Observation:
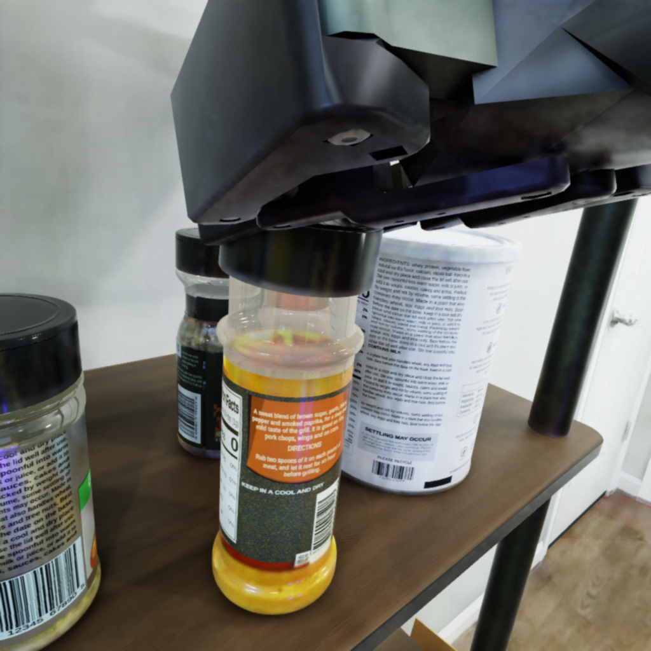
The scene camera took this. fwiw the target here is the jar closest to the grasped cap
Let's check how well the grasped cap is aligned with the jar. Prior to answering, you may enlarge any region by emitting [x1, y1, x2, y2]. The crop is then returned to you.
[120, 170, 360, 410]
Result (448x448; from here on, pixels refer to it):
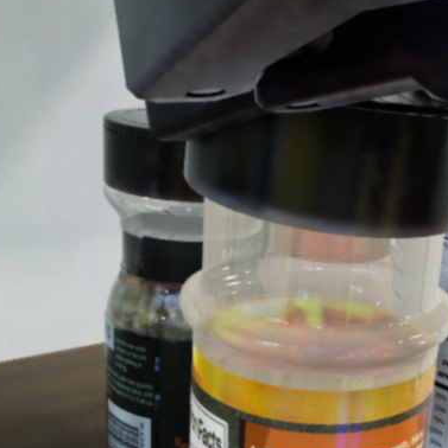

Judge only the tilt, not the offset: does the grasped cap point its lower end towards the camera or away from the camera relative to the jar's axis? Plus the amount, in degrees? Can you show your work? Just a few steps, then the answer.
If it were straight, the grasped cap would be seen about 78° from end-on
It's seen about 75° from end-on
Its top leans 78 - 75 = 3° towards the camera, so its lower end points away from the camera
So: Away, 3°

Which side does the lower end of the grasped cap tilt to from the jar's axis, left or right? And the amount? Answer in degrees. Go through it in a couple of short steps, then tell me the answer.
Lower end at [330, 189]
10 mm back along its center line: [337, 138]
If it were straight, that would be at [333, 137]
The difference has a component of 3.7 px right
At about 5.33 px/mm, that's 3.7 / 5.33 = 0.7 mm
Its top leans asin(0.7 / 10) = 4° that way, so its lower end points left
So: Left, 4°

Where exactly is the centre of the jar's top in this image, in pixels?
[320, 284]

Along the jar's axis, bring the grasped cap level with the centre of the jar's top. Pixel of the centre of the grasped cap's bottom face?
[323, 284]
